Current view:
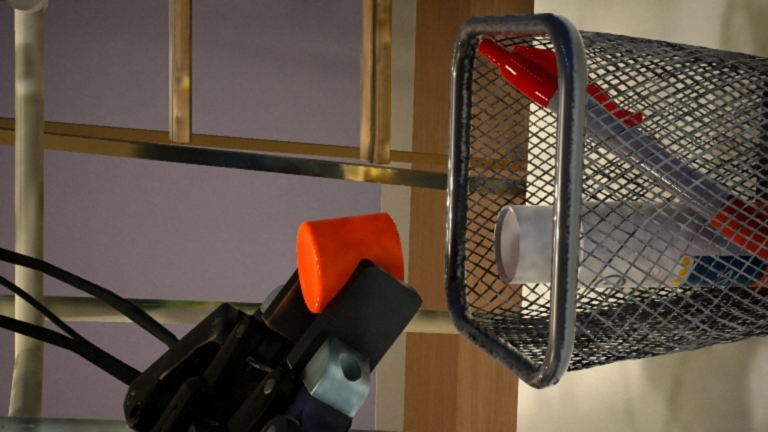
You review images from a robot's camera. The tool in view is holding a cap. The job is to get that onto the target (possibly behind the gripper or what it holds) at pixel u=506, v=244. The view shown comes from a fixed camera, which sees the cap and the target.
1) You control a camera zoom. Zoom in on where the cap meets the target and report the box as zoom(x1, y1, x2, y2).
zoom(220, 0, 580, 360)
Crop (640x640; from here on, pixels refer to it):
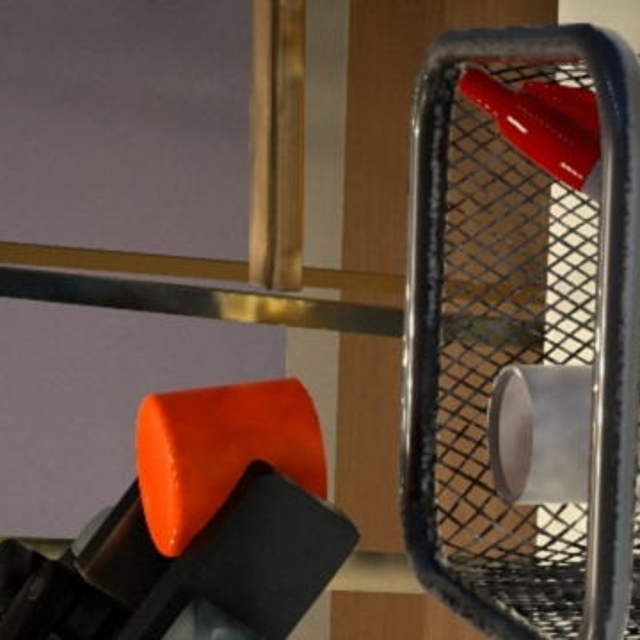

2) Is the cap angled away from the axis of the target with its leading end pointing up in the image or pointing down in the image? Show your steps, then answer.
Leading end at x=302, y=458
20 mm back along its center line: x=185, y=472
If it were straight, that would be at x=183, y=459
The difference has a component of 12.6 px down in the image
At about 6.12 px/mm, that's 12.6 / 6.12 = 2.1 mm
Its rear end leans asin(2.1 / 20) = 6° that way, so its leading end points up in the image
Answer: Up

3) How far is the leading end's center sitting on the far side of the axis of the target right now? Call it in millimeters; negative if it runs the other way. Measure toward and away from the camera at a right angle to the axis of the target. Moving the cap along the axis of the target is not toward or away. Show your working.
Leading end at x=302, y=458, target at x=508, y=434
Gap along the axis ≈ 36.0 mm
Pushed straight on, it lands at x=507, y=456
Its miss has a component of 1.3 px farther from the camera
Scale that way ≈ 1.97 px/mm
Offset = 1.3 / 1.97 = 0.7 mm
Answer: 0.7

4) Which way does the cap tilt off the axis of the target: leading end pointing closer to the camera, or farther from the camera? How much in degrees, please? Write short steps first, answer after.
Leading end at x=302, y=458
20 mm back along its center line: x=185, y=472
If it were straight, that would be at x=183, y=459
The difference has a component of 1.0 px closer to the camera
At about 1.22 px/mm, that's 1.0 / 1.22 = 0.8 mm
Its rear end leans asin(0.8 / 20) = 2° that way, so its leading end points farther from the camera
Answer: Farther, 2°

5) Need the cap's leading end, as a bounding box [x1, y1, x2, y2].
[278, 377, 328, 540]

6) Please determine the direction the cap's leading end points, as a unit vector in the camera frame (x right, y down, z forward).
[0.95, -0.10, 0.28]

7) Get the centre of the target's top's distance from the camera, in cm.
39.6 cm
